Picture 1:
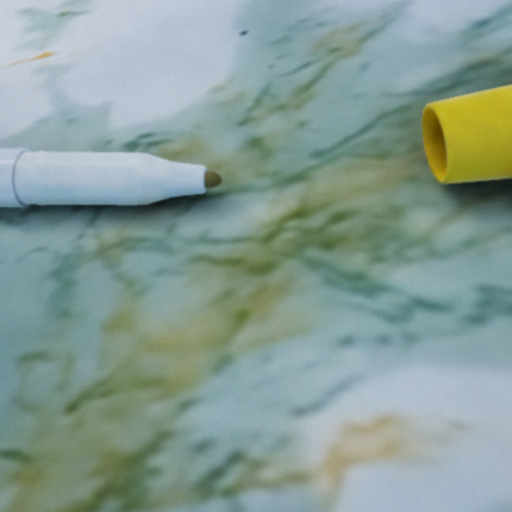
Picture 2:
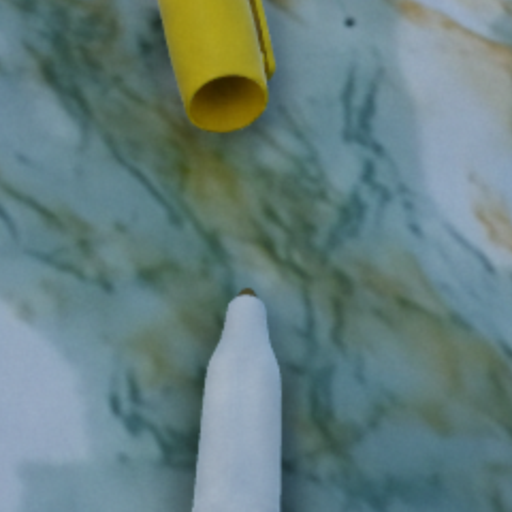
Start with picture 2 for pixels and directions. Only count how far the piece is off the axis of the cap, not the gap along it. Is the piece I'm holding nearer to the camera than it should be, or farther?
It's farther than it should be.
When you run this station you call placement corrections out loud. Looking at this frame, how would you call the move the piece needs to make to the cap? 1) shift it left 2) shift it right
2
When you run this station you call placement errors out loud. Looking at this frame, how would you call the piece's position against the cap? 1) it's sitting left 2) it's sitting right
1
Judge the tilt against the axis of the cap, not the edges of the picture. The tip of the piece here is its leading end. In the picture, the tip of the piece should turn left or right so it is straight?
left
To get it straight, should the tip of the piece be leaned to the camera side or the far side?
Lean it 4° to the camera side.
